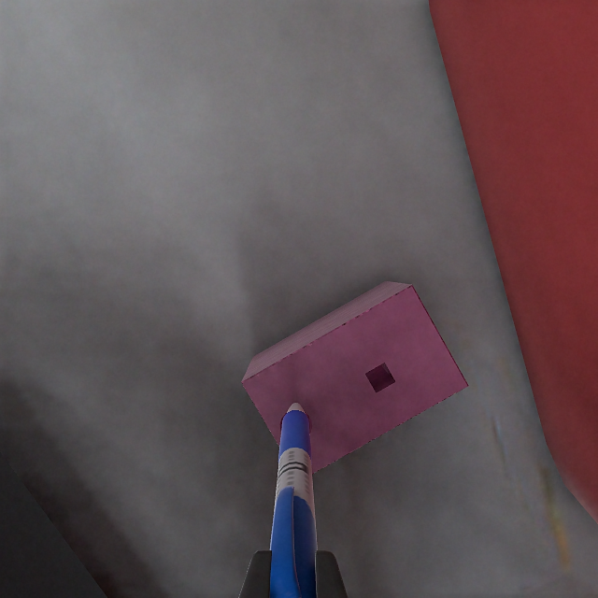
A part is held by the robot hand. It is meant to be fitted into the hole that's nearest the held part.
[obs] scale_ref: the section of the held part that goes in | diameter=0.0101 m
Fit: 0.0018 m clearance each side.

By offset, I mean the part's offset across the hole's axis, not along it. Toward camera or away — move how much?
8.7 mm away from the camera.

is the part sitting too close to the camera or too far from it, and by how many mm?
too close to the camera, 8.7 mm

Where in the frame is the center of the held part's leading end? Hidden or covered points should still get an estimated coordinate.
[295, 407]

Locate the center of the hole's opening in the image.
[296, 425]

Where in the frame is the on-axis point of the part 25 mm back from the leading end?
[295, 425]

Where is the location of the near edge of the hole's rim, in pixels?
[295, 409]

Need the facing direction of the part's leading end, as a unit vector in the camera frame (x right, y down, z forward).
[0.00, -0.06, 1.00]

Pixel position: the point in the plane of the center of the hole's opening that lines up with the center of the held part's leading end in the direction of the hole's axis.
[295, 405]
